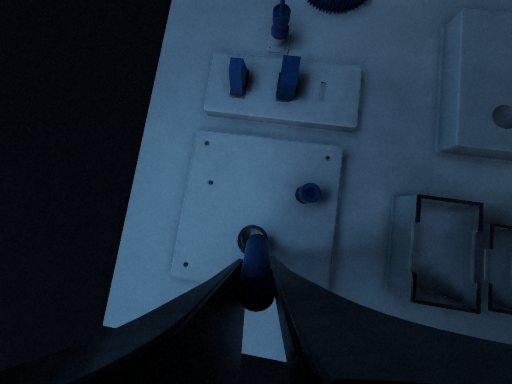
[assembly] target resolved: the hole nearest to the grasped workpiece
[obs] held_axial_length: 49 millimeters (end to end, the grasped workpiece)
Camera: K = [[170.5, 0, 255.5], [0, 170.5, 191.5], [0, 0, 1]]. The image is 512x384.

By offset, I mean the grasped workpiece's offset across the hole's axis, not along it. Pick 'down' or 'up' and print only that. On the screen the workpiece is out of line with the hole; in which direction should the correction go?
up

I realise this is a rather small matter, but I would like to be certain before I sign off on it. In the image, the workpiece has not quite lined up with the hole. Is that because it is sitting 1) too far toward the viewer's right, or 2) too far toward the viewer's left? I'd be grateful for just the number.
1

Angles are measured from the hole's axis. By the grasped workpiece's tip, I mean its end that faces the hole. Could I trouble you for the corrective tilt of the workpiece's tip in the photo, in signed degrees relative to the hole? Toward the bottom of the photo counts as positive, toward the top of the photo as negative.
+12°
